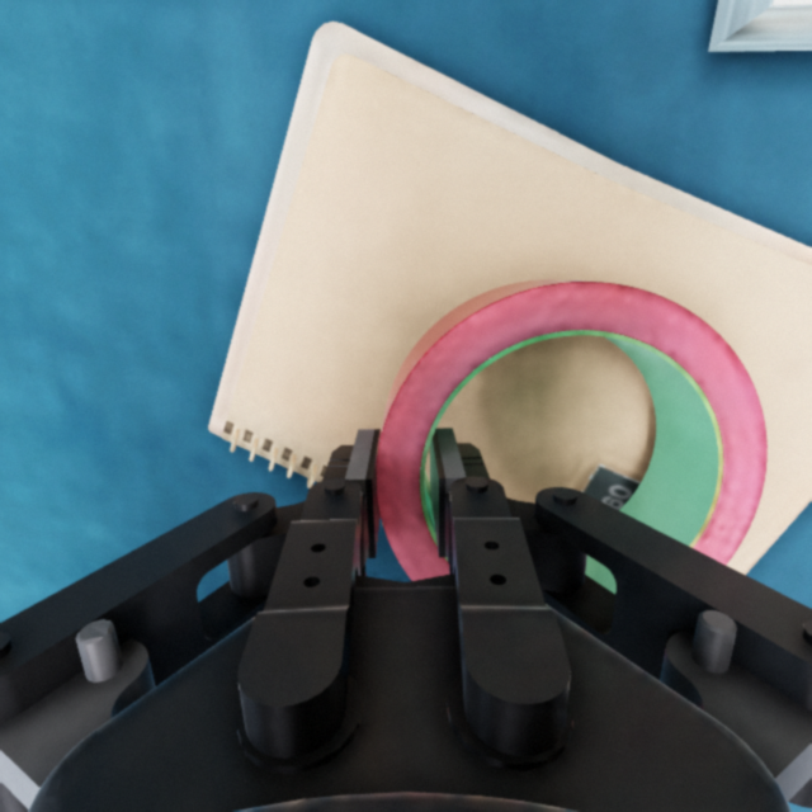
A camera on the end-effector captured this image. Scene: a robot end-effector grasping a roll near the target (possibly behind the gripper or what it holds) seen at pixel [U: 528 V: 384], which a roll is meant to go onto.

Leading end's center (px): [538, 439]
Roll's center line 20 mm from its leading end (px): [554, 460]
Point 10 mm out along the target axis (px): [529, 394]
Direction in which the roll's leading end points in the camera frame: [0.00, -0.25, 0.97]
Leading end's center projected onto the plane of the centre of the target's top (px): [535, 422]
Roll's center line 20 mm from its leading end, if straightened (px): [542, 468]
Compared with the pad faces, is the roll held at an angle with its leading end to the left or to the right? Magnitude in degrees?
0°
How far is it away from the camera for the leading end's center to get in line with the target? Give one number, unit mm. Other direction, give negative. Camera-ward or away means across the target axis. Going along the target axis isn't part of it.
-14
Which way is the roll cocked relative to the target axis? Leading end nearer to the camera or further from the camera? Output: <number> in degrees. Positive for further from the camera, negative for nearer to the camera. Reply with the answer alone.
5
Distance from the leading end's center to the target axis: 14 mm
